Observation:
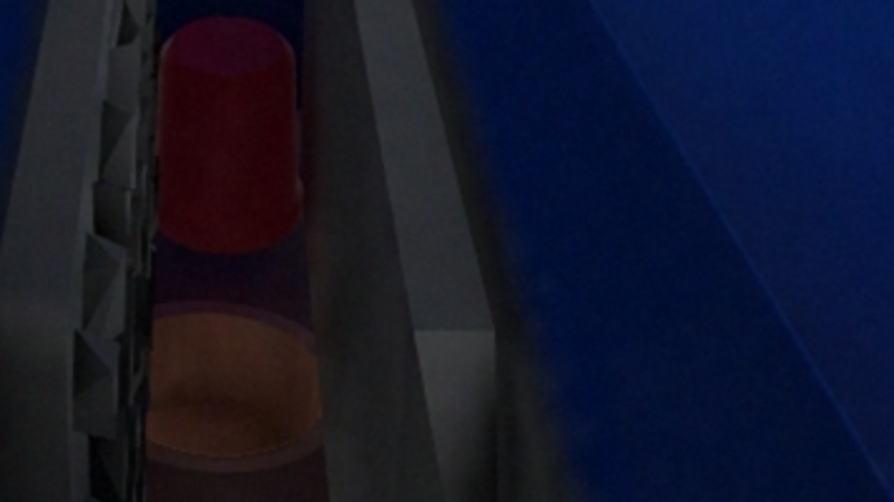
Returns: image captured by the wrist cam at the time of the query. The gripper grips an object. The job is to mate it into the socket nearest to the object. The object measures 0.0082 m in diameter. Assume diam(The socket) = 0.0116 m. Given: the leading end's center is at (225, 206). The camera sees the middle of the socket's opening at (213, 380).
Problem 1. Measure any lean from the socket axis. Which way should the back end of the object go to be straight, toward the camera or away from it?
Away from the camera, by 4.7°.

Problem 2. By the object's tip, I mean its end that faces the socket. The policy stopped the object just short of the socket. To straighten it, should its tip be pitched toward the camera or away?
Its tip should be pitched toward the camera.

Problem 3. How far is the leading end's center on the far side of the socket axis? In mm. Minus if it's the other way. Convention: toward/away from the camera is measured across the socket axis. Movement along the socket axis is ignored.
7.9
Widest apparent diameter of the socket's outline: 230 px
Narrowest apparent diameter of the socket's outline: 142 px
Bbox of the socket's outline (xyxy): [98, 313, 327, 456]
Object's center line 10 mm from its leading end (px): (227, 45)
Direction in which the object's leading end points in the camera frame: [0.00, 0.89, 0.45]
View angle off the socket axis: 53.3 deg
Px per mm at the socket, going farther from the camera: 12.2
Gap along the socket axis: 5.4 mm
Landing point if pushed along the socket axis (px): (219, 291)
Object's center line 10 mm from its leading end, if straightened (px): (239, 38)
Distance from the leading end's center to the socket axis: 7.9 mm
